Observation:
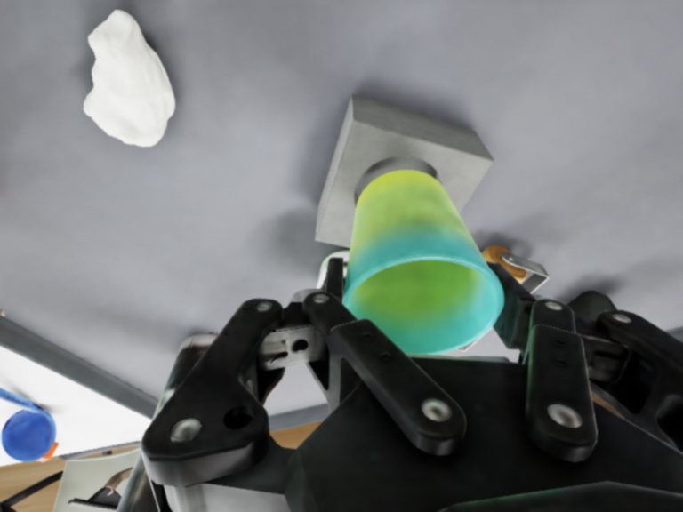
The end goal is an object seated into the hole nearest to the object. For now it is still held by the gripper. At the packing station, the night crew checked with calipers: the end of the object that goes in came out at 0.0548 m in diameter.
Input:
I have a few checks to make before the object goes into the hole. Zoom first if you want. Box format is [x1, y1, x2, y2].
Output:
[270, 60, 590, 380]
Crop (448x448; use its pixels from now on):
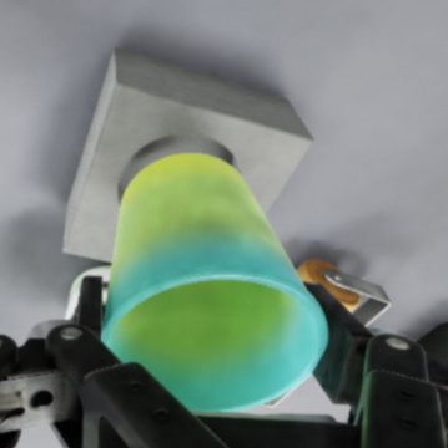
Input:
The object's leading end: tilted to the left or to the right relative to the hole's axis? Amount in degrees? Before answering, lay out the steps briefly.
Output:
Leading end at [183, 207]
50 mm back along its center line: [199, 294]
If it were straight, that would be at [202, 295]
The difference has a component of 2.8 px to the left
At about 3.08 px/mm, that's 2.8 / 3.08 = 0.9 mm
Its tail end leans asin(0.9 / 50) = 1° that way, so its leading end points to the right
Answer: 1° right
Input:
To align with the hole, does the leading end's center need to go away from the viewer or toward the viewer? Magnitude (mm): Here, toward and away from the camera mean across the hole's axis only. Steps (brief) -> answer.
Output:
Leading end at [183, 207], hole at [178, 190]
Gap along the axis ≈ 23.9 mm
Pushed straight in, it lands at [177, 175]
Its miss has a component of 14.4 px toward the viewer
Scale that way ≈ 1.88 px/mm
Offset = 14.4 / 1.88 = 7.7 mm
Answer: 7.7 mm away
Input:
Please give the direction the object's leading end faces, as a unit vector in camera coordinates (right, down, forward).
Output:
[0.03, -0.68, 0.73]
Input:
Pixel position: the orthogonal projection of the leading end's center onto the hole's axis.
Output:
[185, 222]
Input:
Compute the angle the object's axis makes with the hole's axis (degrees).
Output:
1
